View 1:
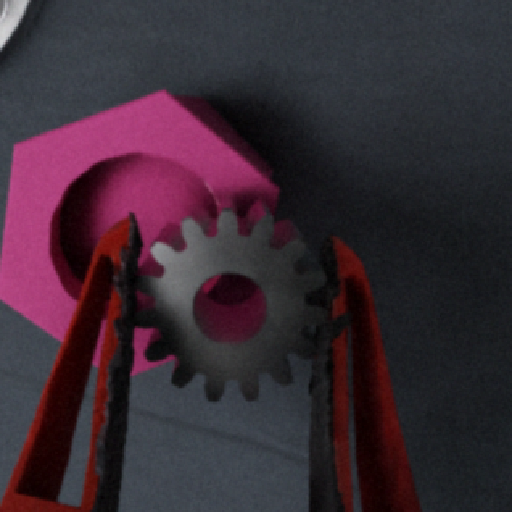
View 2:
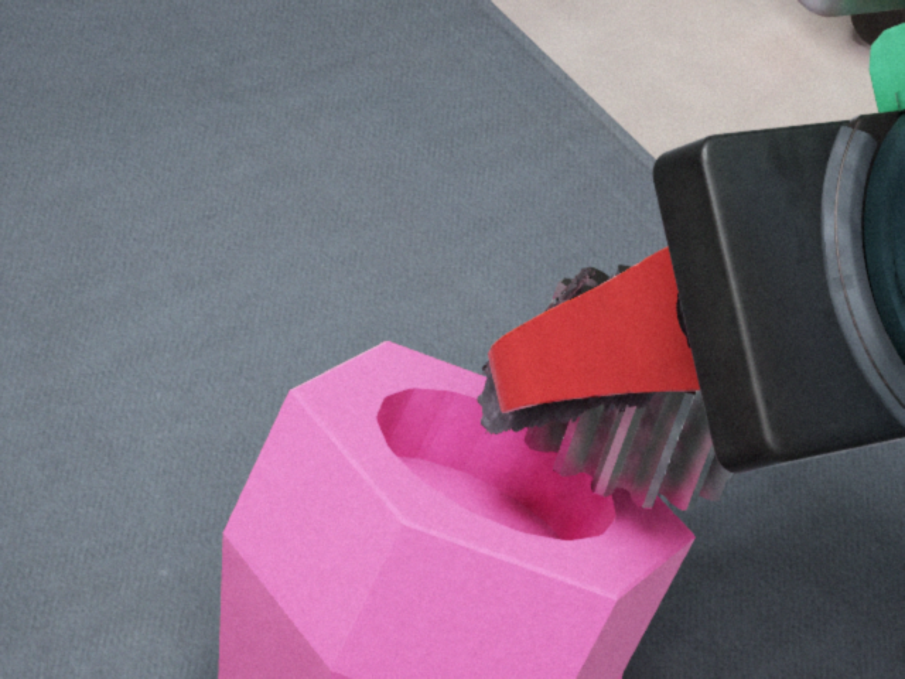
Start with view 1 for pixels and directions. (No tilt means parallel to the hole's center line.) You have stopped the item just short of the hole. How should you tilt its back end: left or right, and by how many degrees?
Right, 8°
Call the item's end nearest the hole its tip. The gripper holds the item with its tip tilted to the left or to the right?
The tip is tilted to the right.
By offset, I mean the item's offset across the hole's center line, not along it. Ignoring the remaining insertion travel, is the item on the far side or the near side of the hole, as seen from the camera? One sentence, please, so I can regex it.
It is on the far side.
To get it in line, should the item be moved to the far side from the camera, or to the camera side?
To the camera side, 13.3 mm.
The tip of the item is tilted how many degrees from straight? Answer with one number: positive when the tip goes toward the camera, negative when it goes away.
-4°
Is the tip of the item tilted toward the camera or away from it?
away
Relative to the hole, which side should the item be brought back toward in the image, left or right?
Left
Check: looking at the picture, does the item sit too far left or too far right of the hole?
Too far right
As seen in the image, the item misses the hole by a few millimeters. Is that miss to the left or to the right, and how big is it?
To the right, 20.0 mm
